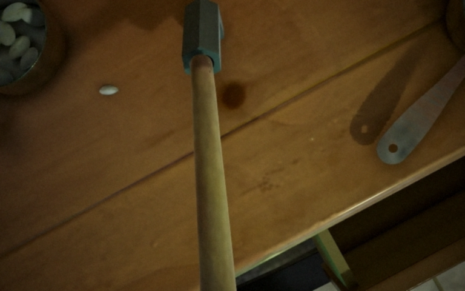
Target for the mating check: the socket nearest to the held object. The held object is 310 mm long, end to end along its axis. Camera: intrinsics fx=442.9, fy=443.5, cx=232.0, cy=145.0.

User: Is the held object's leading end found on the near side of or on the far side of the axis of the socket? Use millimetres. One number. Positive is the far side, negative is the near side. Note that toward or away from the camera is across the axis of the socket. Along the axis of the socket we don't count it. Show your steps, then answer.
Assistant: Leading end at [200, 60], socket at [201, 63]
Gap along the axis ≈ 5.4 mm
Pushed straight in, it lands at [201, 54]
Its miss has a component of 9.8 px to the near side
Scale that way ≈ 1.48 px/mm
Offset = 9.8 / 1.48 = 6.6 mm
Final answer: -6.6
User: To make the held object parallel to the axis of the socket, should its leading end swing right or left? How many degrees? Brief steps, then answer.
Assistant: Leading end at [200, 60]
50 mm back along its center line: [206, 128]
If it were straight, that would be at [199, 132]
The difference has a component of 6.7 px right
At about 2.25 px/mm, that's 6.7 / 2.25 = 3.0 mm
Its rear end leans asin(3.0 / 50) = 3° that way, so its leading end points left
Final answer: Right, 3°
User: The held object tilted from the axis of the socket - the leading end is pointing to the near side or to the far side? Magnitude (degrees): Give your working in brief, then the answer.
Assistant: If it were straight, the held object would be seen about 39° from end-on
It's seen about 36° from end-on
Its rear end leans 39 - 36 = 3° to the near side, so its leading end points to the far side
Final answer: Far side, 3°
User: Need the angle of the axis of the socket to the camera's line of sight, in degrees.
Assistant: 40°
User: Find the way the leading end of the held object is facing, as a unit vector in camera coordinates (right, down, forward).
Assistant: [-0.10, -0.73, 0.67]
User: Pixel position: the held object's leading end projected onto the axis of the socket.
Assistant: [201, 70]
